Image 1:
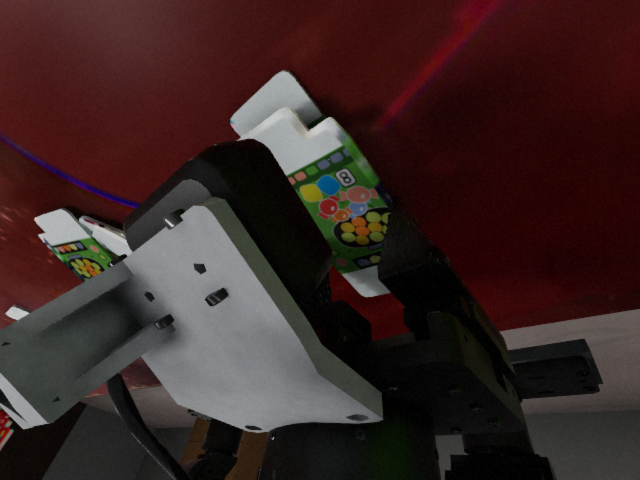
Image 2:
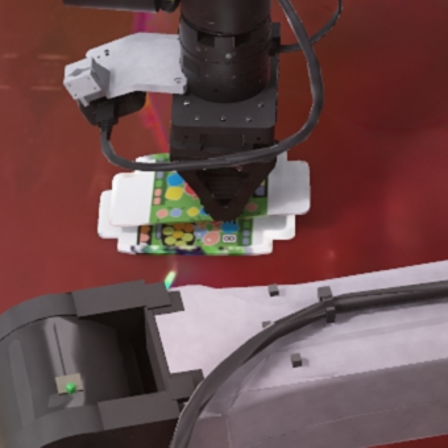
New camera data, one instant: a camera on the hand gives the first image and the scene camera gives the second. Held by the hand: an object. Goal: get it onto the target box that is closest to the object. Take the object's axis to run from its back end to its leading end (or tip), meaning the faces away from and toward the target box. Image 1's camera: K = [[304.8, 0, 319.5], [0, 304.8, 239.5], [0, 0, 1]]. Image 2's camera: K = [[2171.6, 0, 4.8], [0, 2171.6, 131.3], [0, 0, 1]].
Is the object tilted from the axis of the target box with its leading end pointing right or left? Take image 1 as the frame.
Right
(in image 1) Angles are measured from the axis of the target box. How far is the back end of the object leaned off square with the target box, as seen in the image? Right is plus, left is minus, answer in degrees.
-8°
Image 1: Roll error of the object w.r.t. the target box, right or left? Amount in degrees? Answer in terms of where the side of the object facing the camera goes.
Left, 1°
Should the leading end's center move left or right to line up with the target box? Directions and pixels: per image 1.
Left
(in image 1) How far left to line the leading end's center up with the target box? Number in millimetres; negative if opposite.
14.8
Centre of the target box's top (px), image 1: x=323, y=193
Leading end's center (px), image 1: x=344, y=217
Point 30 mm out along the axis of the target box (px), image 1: x=316, y=226
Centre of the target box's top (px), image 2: x=196, y=220
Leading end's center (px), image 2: x=209, y=186
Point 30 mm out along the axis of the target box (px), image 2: x=194, y=188
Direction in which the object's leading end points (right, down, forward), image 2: [0.20, 0.66, 0.72]
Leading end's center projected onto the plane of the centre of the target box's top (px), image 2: x=210, y=208
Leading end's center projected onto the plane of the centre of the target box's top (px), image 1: x=347, y=195
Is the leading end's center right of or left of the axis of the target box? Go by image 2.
Right
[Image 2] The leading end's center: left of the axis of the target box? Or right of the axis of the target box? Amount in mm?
Right, 10.0 mm
